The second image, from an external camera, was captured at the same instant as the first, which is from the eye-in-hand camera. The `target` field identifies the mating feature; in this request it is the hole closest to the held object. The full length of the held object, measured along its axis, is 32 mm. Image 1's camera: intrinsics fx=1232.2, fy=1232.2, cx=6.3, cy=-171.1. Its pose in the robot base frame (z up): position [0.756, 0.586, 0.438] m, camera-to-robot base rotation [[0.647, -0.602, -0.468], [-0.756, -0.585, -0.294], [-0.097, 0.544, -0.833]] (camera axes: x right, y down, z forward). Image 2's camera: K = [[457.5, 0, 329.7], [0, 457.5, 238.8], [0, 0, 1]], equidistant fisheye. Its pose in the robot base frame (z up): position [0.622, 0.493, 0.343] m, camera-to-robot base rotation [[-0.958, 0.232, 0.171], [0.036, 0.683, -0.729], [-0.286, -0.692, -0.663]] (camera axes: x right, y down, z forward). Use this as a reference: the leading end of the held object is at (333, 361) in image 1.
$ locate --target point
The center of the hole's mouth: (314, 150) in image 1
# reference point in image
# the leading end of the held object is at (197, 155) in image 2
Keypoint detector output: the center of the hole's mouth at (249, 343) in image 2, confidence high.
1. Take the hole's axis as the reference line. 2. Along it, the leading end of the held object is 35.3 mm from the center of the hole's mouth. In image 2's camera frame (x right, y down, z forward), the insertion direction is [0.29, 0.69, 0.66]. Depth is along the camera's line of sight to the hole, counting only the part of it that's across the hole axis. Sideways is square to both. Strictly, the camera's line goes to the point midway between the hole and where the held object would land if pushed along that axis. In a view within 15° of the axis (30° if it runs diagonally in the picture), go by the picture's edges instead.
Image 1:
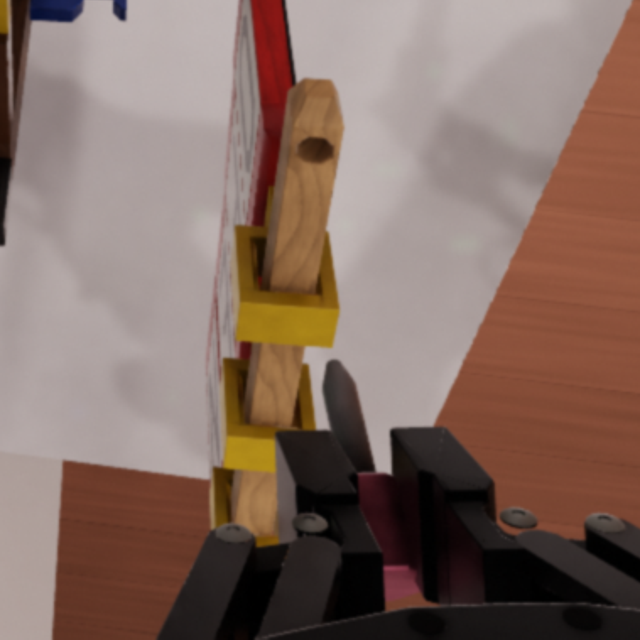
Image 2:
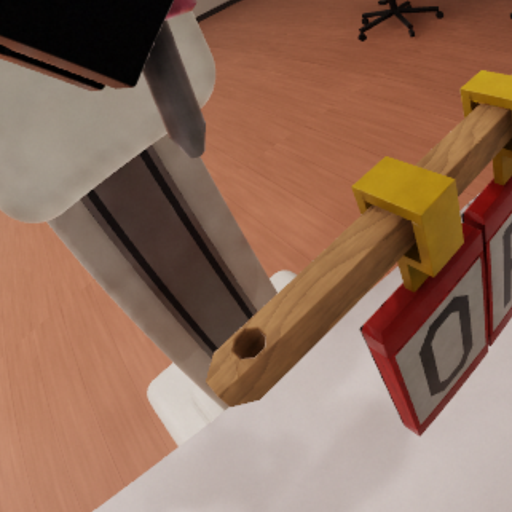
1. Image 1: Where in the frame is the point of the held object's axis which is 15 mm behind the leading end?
(354, 459)
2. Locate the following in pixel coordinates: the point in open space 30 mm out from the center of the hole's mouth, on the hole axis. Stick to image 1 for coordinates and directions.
(335, 295)
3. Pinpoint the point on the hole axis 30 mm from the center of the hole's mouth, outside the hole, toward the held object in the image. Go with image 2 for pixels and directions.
(163, 225)
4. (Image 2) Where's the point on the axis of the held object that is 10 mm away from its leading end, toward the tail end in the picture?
(171, 90)
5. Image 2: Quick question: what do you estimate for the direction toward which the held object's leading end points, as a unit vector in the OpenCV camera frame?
[0.26, 0.81, 0.53]
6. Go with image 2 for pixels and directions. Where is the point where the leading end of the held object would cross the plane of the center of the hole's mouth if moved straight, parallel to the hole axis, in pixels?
(286, 308)
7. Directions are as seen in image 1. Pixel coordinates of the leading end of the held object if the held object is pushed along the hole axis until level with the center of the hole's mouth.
(309, 186)
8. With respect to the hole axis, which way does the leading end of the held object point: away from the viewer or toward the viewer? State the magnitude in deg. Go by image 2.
toward, 8°
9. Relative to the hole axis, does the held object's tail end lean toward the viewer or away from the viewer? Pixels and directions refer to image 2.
away
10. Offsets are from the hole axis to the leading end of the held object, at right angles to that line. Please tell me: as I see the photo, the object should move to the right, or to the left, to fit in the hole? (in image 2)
To the left
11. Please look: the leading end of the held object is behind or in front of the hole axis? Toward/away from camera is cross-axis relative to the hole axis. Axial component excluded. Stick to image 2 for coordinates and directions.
behind
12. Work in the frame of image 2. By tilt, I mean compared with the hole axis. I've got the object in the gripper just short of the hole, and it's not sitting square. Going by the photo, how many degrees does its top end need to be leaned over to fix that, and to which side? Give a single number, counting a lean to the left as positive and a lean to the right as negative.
7°
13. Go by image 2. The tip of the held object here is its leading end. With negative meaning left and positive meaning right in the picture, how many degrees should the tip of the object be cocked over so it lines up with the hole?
7°
